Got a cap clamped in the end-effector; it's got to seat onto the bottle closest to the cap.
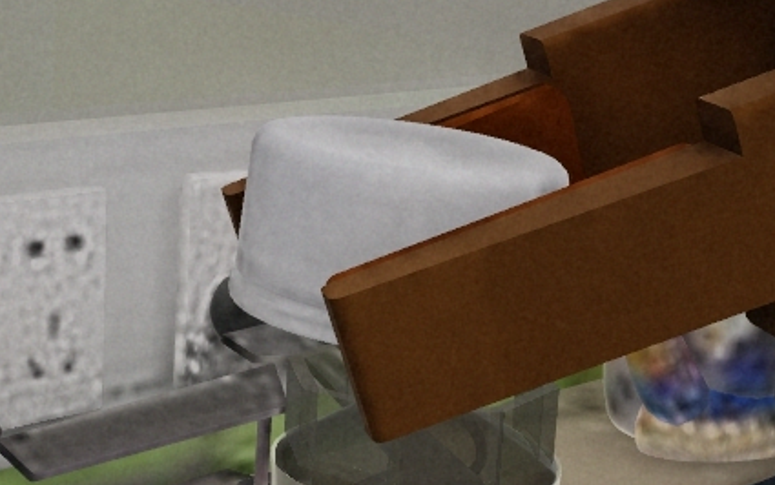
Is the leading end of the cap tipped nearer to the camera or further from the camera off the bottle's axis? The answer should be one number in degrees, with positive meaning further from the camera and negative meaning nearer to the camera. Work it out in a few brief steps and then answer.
If it were straight, the cap would be seen about 75° from end-on
It's seen about 76° from end-on
Its upper end leans 76 - 75 = 1° further from the camera, so its leading end points nearer to the camera
=> -1

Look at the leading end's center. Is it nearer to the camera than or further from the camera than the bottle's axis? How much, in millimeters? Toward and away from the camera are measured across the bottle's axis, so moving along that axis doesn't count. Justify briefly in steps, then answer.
Leading end at (390, 311), bottle at (421, 372)
Gap along the axis ≈ 4.2 mm
Pushed straight on, it lands at (387, 355)
Its miss has a component of 15.0 px further from the camera
Scale that way ≈ 3.06 px/mm
Offset = 15.0 / 3.06 = 4.9 mm
=> 4.9 mm further

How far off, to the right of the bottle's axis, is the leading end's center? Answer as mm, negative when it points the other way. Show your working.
Leading end at (390, 311), bottle at (421, 372)
Gap along the axis ≈ 4.2 mm
Pushed straight on, it lands at (387, 355)
Its miss has a component of 35.3 px to the left
Scale that way ≈ 10.8 px/mm
Offset = 35.3 / 10.8 = 3.3 mm
=> -3.3

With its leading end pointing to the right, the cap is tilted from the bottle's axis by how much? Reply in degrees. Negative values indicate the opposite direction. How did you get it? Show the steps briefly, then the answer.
Leading end at (390, 311)
10 mm back along its center line: (404, 207)
If it were straight, that would be at (396, 207)
The difference has a component of 8.1 px to the right
At about 10.85 px/mm, that's 8.1 / 10.85 = 0.7 mm
Its upper end leans asin(0.7 / 10) = 4° that way, so its leading end points to the left
=> -4

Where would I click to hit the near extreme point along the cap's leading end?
(385, 355)

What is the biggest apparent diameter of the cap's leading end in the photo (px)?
326

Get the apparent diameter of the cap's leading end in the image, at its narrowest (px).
81

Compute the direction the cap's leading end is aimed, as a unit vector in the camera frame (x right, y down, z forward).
[-0.13, 0.97, 0.22]
